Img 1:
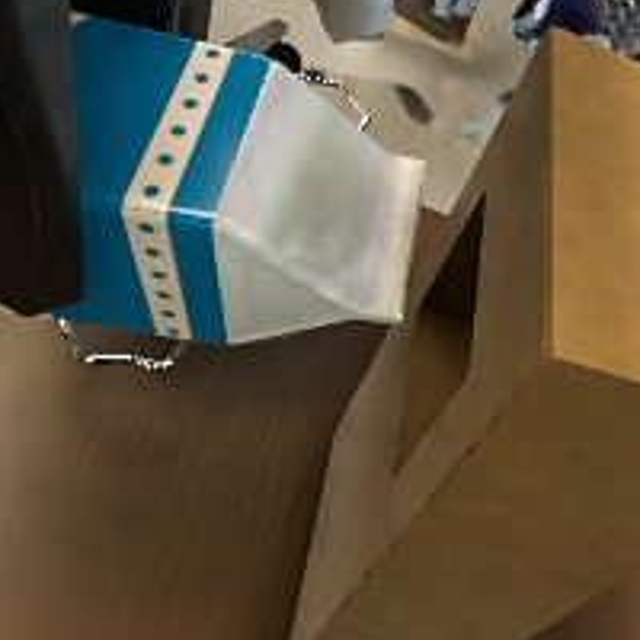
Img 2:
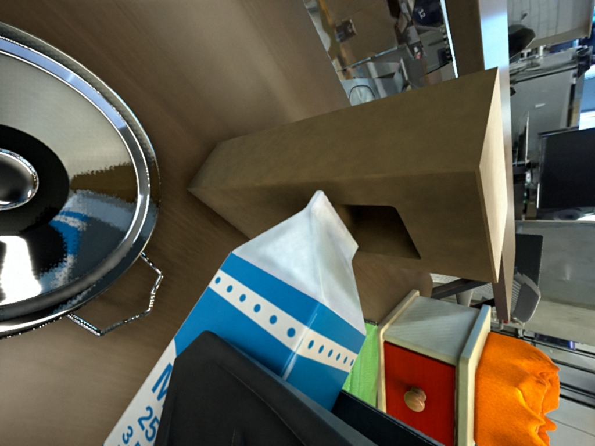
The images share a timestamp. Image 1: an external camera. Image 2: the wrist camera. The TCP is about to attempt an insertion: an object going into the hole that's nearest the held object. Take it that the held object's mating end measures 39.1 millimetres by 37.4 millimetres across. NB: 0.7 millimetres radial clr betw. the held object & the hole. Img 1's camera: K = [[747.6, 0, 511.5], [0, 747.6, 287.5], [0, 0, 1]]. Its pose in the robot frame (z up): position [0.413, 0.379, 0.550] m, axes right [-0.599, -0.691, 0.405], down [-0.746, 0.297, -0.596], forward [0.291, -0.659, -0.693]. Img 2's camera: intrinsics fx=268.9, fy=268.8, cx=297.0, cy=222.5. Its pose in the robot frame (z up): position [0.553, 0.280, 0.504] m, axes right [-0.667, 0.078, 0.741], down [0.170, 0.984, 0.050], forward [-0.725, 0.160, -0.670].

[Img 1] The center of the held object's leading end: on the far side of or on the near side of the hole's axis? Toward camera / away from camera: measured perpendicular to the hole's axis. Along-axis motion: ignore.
far side

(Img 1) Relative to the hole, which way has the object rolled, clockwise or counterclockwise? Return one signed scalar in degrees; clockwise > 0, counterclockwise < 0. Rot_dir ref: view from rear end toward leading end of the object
+7

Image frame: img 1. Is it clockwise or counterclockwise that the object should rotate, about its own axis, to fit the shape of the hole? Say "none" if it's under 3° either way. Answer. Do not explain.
counterclockwise

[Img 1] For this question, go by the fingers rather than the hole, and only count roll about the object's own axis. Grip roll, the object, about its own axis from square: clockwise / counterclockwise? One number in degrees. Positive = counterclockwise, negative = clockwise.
-7

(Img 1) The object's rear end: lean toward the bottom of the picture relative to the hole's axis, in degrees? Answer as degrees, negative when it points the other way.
+7

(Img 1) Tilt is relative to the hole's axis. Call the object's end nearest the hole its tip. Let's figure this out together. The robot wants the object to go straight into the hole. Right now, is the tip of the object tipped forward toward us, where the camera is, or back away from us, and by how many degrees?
Forward toward us, 6 degrees.

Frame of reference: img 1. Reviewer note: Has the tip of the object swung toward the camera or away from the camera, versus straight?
The tip has swung 6° toward the camera.
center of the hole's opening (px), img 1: (438,335)
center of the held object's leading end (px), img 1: (416,238)
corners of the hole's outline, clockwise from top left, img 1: (486,184), (470,373), (390,486), (417,310)
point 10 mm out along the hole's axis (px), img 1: (383,319)
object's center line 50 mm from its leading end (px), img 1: (136,184)
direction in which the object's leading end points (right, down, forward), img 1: [0.97, 0.18, 0.18]
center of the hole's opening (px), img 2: (363,232)
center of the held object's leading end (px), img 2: (341,220)
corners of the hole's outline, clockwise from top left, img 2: (304,203), (393,204), (423,260), (345,249)
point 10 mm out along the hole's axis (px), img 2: (356,252)
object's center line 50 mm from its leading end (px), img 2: (268,350)
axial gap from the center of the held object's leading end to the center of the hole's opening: 7 mm
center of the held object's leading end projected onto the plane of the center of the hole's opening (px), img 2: (347,204)
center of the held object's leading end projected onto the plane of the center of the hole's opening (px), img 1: (451,249)

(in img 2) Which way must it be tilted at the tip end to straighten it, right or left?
left

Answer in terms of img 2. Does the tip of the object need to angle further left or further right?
Further left
